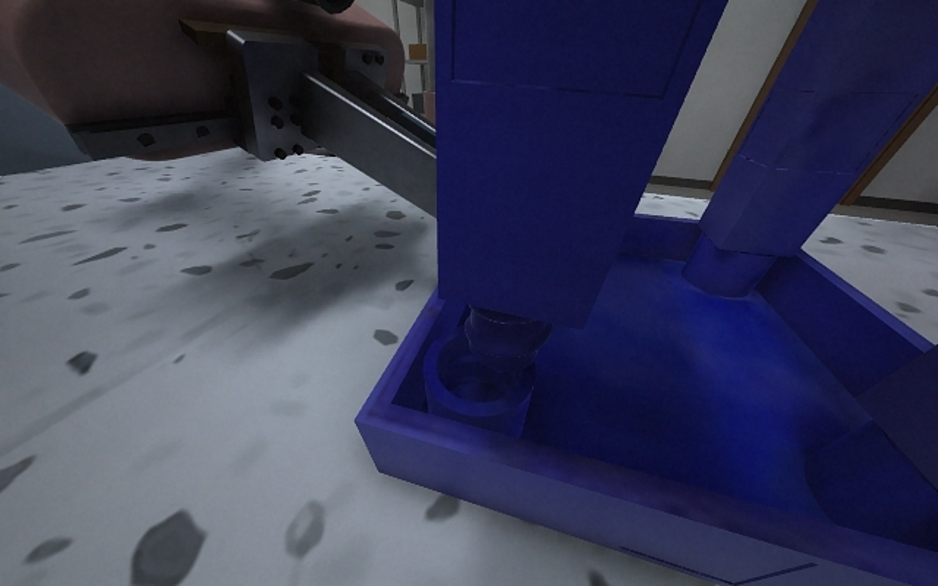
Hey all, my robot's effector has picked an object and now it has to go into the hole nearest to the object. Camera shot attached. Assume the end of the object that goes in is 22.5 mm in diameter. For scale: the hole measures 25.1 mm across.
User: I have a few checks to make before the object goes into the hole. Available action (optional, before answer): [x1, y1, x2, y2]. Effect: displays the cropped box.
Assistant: [320, 0, 830, 510]
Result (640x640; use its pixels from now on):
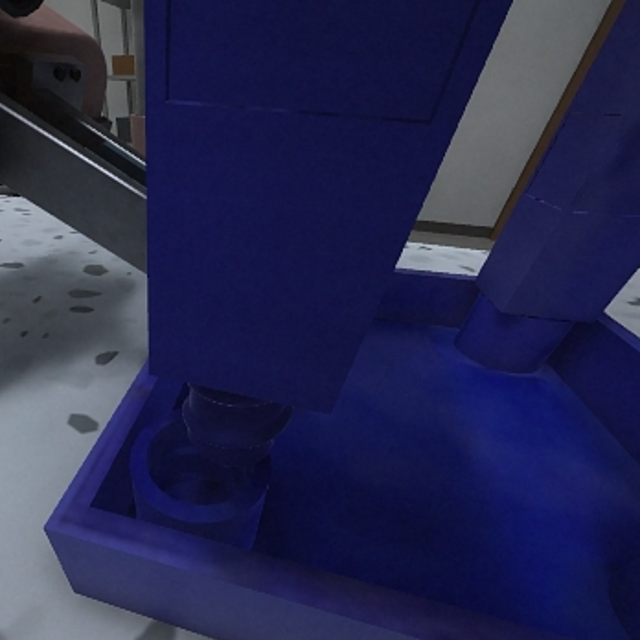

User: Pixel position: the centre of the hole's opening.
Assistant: (200, 455)

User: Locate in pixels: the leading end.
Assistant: (230, 432)

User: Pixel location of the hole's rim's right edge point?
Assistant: (255, 461)

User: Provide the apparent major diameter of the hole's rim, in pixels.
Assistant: 109 px

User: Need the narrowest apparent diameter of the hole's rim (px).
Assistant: 88 px

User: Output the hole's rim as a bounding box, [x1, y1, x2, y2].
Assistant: [146, 416, 254, 505]

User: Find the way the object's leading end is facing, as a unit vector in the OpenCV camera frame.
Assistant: [-0.06, 0.79, 0.62]

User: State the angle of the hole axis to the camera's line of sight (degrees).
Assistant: 38 deg

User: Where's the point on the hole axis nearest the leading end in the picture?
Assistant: (200, 448)

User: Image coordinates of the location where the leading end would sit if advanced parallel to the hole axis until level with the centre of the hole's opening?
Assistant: (229, 439)

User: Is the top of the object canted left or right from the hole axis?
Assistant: Right

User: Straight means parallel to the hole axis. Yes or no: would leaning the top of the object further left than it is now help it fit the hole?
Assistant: yes

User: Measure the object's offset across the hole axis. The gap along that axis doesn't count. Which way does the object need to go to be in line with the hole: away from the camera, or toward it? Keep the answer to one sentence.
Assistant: It needs to go toward the camera.

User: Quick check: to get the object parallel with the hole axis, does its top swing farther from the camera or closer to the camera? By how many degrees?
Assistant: 0 deg

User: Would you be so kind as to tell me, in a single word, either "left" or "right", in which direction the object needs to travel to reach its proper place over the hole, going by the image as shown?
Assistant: left

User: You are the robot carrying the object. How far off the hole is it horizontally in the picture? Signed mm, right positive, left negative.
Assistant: +6.5 mm
